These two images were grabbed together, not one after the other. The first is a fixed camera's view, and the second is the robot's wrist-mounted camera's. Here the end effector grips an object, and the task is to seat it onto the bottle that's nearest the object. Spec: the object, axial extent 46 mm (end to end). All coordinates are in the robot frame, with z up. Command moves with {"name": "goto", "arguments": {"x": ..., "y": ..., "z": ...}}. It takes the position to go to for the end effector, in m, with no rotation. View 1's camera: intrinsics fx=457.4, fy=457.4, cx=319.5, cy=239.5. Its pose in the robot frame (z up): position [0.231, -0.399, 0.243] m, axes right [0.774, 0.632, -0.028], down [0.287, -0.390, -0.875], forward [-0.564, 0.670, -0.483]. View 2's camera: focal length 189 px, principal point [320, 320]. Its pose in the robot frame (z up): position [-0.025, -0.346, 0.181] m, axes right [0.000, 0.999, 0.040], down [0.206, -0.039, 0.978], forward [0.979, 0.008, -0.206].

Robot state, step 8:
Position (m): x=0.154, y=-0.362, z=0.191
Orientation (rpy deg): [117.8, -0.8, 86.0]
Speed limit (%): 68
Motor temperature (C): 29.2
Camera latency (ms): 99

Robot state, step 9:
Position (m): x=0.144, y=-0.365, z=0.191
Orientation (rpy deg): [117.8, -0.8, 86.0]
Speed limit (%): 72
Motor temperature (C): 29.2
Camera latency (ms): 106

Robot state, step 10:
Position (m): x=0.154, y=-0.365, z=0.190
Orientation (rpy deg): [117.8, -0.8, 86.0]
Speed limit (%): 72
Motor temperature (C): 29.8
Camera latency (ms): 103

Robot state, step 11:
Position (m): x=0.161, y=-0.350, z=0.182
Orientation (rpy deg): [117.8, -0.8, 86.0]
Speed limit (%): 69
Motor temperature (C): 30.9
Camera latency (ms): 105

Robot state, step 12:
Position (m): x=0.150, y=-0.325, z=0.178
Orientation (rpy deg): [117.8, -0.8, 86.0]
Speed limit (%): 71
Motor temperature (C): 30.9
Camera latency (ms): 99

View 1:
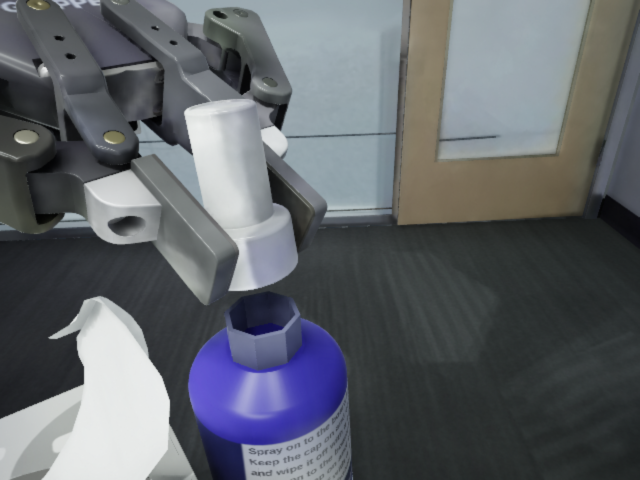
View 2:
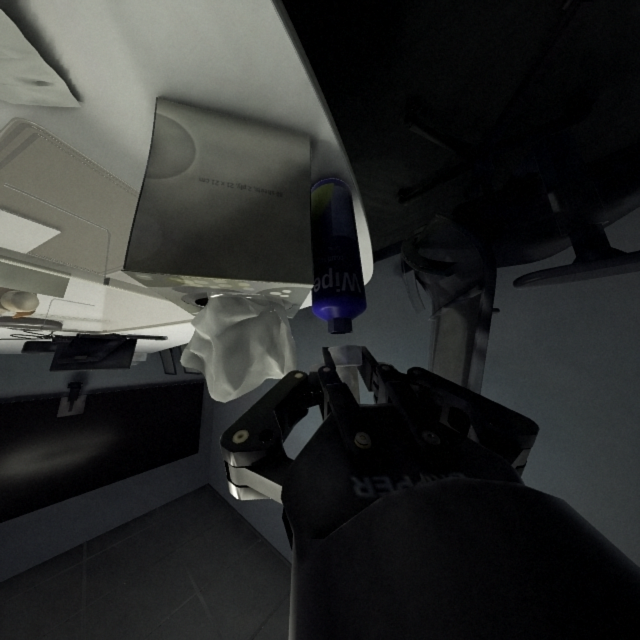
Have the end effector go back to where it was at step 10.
{"name": "goto", "arguments": {"x": 0.154, "y": -0.365, "z": 0.190}}
